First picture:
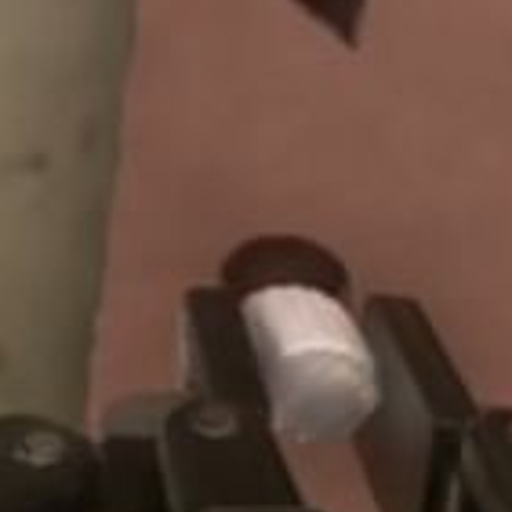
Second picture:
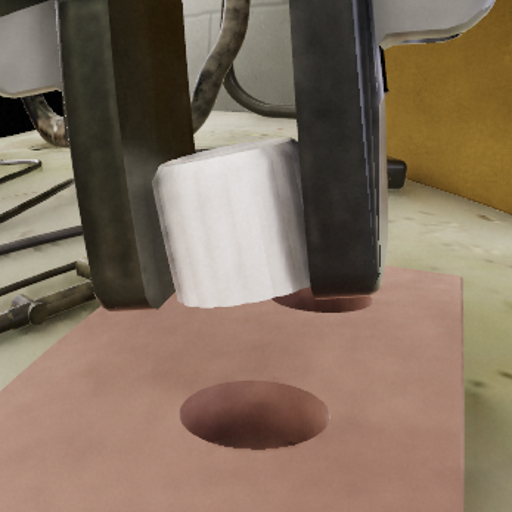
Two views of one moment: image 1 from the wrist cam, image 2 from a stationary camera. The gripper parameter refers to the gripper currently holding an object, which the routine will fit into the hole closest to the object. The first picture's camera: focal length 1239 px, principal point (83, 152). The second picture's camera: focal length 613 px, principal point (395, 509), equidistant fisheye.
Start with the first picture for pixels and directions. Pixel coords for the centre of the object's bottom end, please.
(286, 339)

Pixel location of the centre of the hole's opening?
(283, 288)

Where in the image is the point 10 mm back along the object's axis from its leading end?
(304, 371)

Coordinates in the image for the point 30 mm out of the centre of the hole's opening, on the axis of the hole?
(289, 379)

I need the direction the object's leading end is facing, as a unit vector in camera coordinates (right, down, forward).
[-0.08, -0.29, 0.95]

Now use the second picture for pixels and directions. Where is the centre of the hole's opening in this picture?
(254, 411)

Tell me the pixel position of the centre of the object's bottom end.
(253, 280)

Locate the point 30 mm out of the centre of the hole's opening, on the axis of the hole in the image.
(255, 185)

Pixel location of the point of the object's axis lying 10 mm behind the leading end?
(236, 200)

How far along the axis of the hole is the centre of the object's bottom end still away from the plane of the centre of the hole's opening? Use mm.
18.4 mm

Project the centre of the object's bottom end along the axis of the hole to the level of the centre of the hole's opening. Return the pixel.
(254, 413)

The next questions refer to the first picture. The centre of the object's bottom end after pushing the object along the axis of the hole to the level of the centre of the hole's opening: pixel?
(283, 286)

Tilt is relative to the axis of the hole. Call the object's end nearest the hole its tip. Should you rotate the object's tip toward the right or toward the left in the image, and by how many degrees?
Toward the right, 12°

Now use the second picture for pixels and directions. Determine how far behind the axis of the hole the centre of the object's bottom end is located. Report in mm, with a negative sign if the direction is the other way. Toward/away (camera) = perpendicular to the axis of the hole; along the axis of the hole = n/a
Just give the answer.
-0.3

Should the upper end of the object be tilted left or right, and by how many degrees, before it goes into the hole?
Right, 12 degrees
